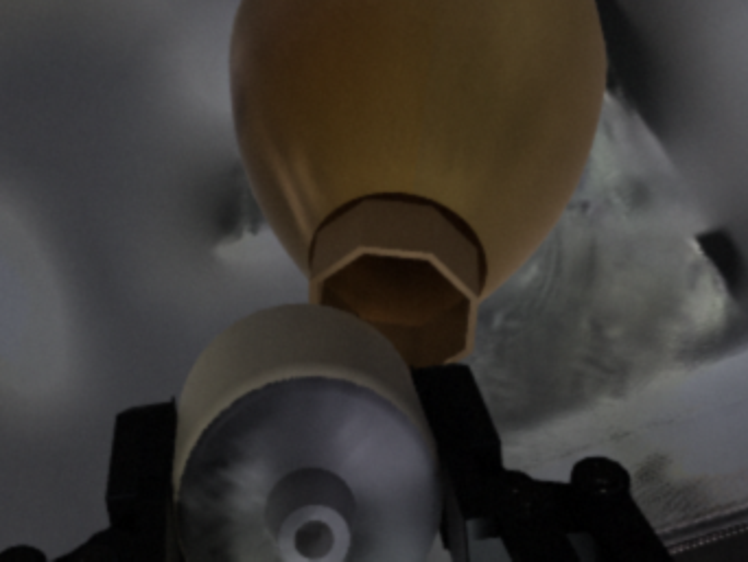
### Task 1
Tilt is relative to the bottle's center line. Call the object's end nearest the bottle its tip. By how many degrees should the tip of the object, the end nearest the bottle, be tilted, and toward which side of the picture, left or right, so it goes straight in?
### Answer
9° to the right
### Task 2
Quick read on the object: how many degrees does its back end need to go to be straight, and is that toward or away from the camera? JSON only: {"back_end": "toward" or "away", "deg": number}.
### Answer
{"back_end": "away", "deg": 22}
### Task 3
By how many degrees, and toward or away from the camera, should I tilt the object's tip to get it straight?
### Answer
22 degrees, toward the camera.
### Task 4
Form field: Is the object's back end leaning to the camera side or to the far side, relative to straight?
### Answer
The back end leans 22° to the camera side.
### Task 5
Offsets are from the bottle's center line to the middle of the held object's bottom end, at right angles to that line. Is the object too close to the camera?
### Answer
Yes.
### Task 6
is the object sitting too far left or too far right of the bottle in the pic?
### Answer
too far left
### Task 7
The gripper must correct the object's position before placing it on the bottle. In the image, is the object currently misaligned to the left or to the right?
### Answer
To the left
